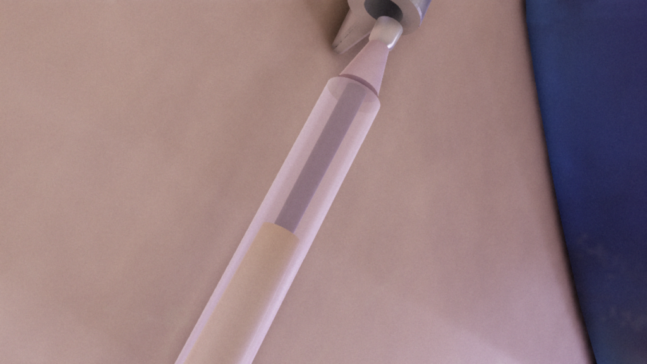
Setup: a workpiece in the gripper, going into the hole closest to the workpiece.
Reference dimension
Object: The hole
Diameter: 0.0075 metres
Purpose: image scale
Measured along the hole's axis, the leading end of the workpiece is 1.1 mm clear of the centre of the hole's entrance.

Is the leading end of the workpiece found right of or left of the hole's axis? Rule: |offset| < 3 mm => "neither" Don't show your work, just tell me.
neither
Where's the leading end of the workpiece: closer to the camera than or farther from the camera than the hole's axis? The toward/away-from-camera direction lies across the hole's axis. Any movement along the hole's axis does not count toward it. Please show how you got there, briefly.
Leading end at [389, 26], hole at [383, 10]
Gap along the axis ≈ 1.1 mm
Pushed straight in, it lands at [391, 21]
Its miss has a component of 6.4 px farther from the camera
Scale that way ≈ 3.1 px/mm
Offset = 6.4 / 3.1 = 2.1 mm
=> Farther
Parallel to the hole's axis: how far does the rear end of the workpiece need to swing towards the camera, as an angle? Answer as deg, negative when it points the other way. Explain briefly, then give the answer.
If it were straight, the workpiece would be seen about 57° from end-on
It's seen about 56° from end-on
Its rear end leans 57 - 56 = 1° closer to the camera, so its leading end points farther from the camera
=> -1
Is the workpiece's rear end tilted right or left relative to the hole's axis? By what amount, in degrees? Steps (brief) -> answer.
Leading end at [389, 26]
50 mm back along its center line: [264, 265]
If it were straight, that would be at [276, 272]
The difference has a component of 13.4 px left
At about 6.29 px/mm, that's 13.4 / 6.29 = 2.1 mm
Its rear end leans asin(2.1 / 50) = 2° that way, so its leading end points right
=> Left, 2 degrees
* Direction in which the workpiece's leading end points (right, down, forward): [0.43, -0.83, 0.35]
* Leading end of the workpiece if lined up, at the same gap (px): [381, 15]
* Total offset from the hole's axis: 3.0 mm
